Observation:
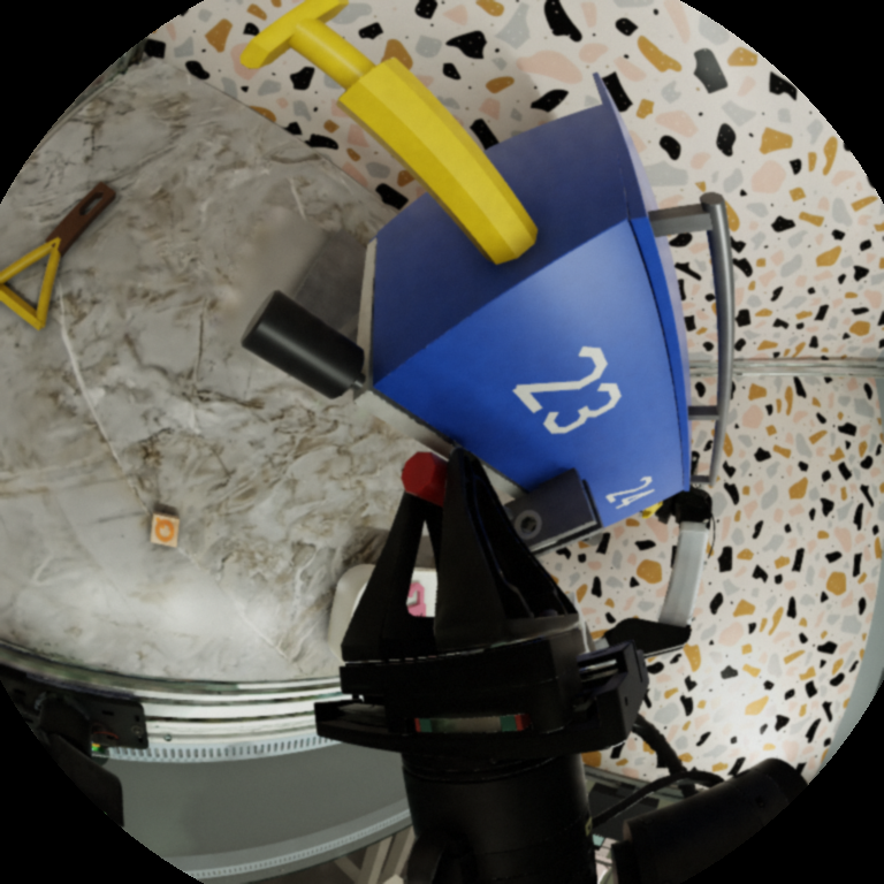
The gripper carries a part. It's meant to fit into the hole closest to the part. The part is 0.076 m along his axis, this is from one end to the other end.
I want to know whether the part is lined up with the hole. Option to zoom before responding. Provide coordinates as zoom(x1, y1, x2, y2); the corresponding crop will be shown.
zoom(450, 460, 570, 580)
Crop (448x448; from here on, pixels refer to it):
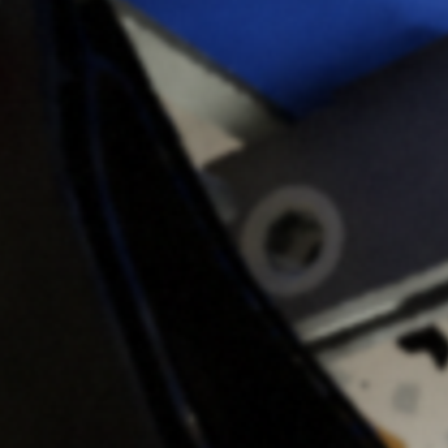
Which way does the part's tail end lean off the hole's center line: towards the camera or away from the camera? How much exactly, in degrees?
Unclear from this view: probably between 20.0 degrees towards and 24.0 degrees away. I'd look again from closer, or from another side.
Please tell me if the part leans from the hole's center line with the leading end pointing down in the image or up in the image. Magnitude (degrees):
Hard to tell from this view: probably between 34.0 degrees up and 11.0 degrees down. I'd look again from closer, or from another side.
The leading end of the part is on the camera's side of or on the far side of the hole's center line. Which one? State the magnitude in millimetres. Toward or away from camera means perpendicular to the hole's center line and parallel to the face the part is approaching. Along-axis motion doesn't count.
far side, 8.0 mm
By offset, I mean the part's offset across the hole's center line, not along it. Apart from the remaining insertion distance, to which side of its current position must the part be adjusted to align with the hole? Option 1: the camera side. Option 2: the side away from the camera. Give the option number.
1
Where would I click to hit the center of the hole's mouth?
(291, 240)
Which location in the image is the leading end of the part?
(227, 211)
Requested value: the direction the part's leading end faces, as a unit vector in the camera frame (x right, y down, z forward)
[0.60, 0.38, 0.70]
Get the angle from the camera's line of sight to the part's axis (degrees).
29.3 degrees
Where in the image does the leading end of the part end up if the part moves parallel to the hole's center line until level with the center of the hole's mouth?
(247, 221)
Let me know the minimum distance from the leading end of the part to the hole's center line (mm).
8.0 mm
